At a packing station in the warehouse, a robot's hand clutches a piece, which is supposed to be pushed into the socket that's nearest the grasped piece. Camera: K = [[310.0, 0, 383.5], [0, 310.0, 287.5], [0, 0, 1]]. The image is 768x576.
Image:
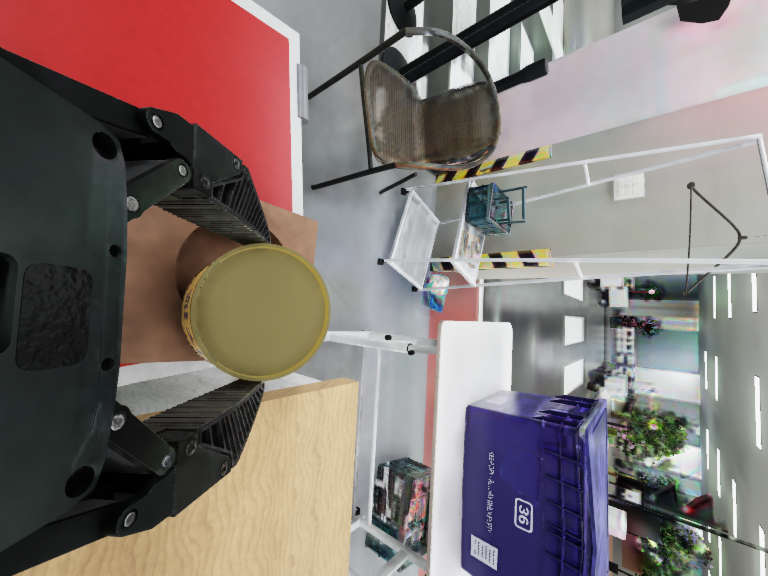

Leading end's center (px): (249, 311)
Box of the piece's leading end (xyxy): [180, 254, 303, 370]
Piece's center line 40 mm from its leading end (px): (270, 311)
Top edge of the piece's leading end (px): (249, 254)
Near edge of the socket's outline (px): (174, 270)
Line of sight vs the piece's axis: 15°
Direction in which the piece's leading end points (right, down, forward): [-0.63, 0.07, 0.78]
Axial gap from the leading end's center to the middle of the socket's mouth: 8.2 mm
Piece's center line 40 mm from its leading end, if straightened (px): (283, 314)
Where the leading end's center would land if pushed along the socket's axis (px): (243, 311)

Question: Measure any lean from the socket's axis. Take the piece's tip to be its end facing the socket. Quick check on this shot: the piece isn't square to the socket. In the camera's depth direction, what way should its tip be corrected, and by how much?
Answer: Toward the camera, 11°

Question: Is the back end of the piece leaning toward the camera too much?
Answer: Yes

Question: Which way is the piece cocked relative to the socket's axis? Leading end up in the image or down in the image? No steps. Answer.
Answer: Down

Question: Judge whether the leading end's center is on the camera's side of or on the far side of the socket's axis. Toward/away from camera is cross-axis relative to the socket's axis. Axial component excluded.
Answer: Far side

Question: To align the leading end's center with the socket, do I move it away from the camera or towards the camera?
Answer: Towards
